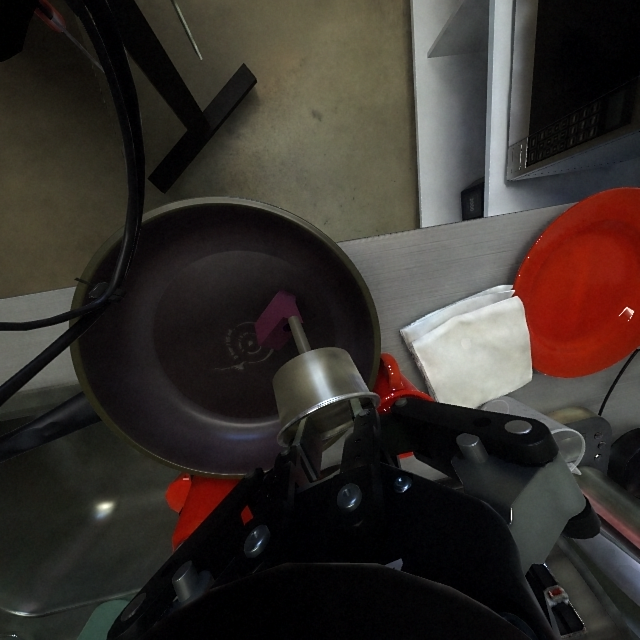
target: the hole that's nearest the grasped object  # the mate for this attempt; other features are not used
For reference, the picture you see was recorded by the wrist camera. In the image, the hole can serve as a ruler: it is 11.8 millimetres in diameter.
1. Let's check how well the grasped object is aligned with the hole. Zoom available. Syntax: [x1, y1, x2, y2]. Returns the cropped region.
[240, 260, 340, 360]
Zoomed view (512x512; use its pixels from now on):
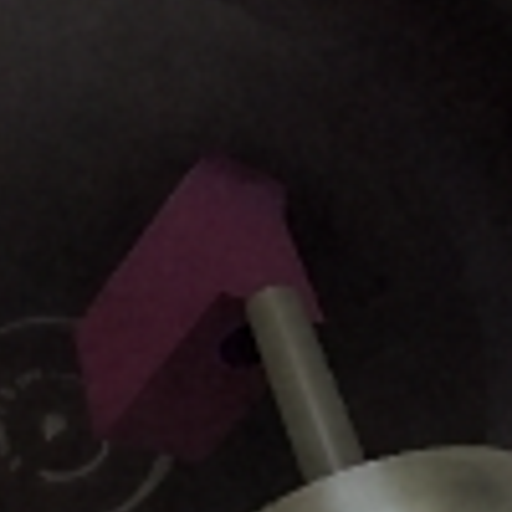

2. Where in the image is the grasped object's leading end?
[273, 305]

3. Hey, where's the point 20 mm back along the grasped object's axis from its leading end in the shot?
[305, 390]

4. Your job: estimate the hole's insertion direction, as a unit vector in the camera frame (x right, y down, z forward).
[-0.33, -0.70, 0.63]

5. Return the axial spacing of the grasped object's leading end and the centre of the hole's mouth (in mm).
1

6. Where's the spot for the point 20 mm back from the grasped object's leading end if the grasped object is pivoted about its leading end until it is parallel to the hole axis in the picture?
[304, 390]

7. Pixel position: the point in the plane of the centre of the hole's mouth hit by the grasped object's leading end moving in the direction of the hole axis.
[273, 303]

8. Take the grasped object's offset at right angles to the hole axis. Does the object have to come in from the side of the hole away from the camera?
No

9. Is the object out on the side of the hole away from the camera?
No
